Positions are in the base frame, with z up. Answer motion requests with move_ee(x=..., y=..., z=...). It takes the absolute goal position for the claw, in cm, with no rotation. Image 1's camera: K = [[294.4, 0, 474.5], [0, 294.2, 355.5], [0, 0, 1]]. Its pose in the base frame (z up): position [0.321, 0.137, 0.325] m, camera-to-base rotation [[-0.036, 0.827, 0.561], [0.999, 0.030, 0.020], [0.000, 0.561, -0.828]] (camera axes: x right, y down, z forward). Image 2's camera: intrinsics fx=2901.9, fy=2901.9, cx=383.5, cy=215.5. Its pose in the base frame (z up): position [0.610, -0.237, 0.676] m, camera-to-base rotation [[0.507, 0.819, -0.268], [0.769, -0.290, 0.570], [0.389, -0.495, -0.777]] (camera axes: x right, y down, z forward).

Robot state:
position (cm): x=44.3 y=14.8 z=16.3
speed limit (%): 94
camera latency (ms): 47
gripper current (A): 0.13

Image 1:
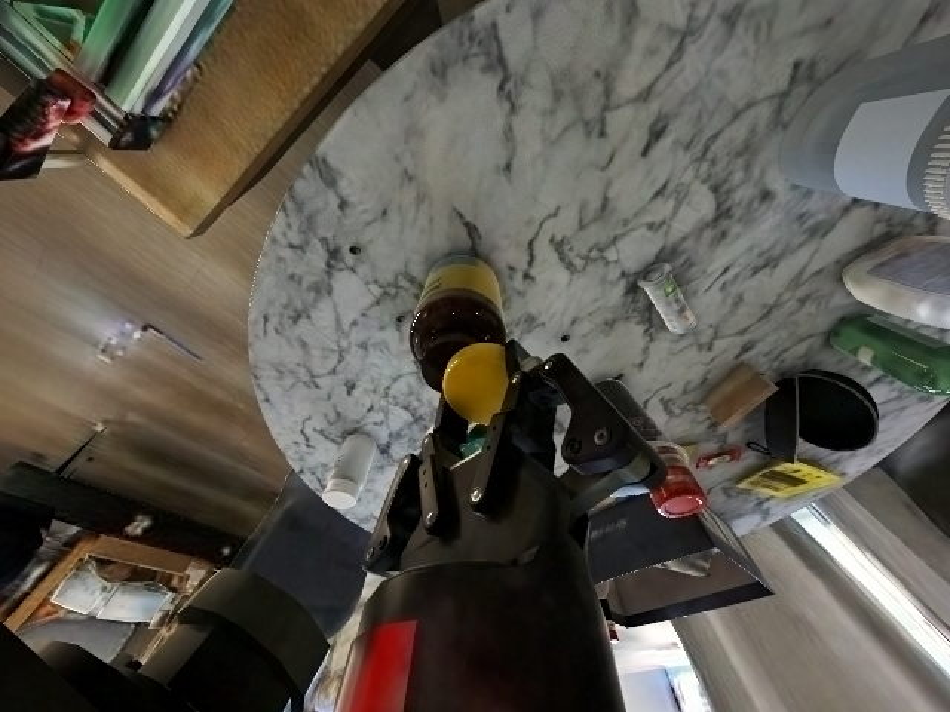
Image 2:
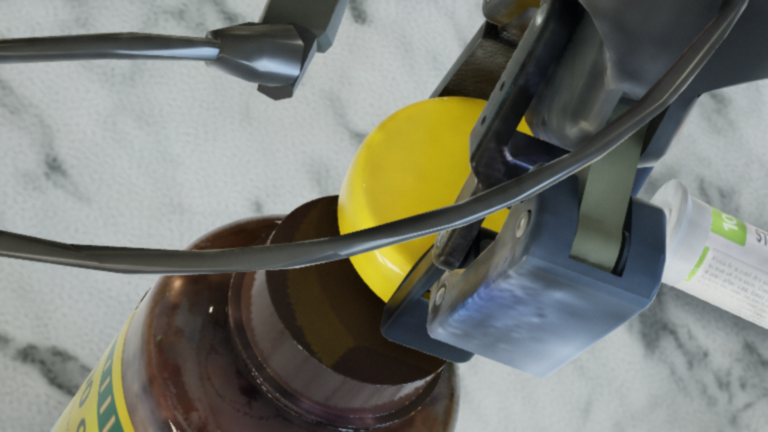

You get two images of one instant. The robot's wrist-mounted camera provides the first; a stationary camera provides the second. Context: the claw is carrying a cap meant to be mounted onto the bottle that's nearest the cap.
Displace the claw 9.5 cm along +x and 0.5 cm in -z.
move_ee(x=53.8, y=14.8, z=15.8)
